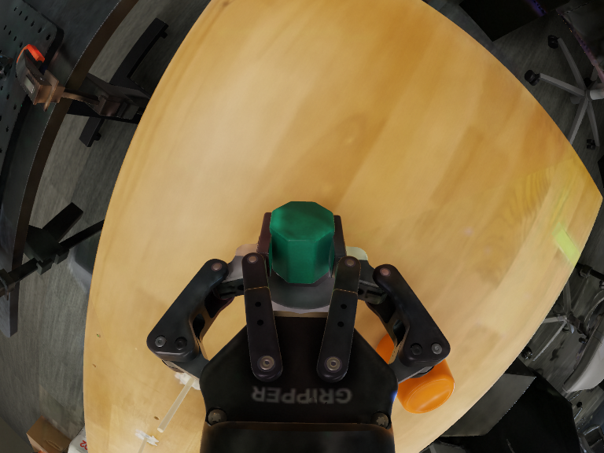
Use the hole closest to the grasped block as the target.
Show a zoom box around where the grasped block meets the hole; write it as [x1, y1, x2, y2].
[240, 190, 350, 300]
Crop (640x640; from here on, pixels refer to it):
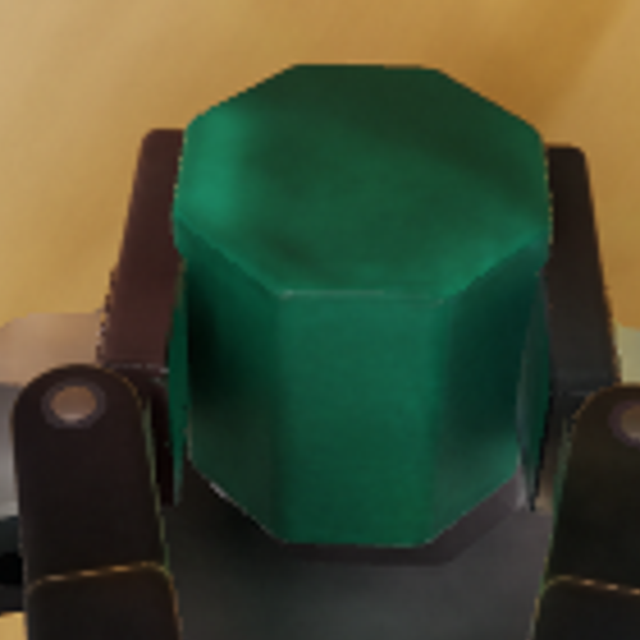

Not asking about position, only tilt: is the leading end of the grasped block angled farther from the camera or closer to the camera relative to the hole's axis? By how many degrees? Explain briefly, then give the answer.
If it were straight, the grasped block would be seen about 44° from end-on
It's seen about 43° from end-on
Its tail end leans 44 - 43 = 1° closer to the camera, so its leading end points farther from the camera
Answer: 1° farther

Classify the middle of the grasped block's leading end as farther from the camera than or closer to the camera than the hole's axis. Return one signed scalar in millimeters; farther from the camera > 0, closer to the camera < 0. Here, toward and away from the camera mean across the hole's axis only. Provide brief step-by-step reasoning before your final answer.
Leading end at (355, 421), hole at (374, 437)
Gap along the axis ≈ 4.1 mm
Pushed straight in, it lands at (354, 445)
Its miss has a component of 9.0 px closer to the camera
Scale that way ≈ 6.19 px/mm
Offset = 9.0 / 6.19 = 1.5 mm
Answer: -1.5
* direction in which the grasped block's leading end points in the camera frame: [-0.03, 0.77, 0.64]
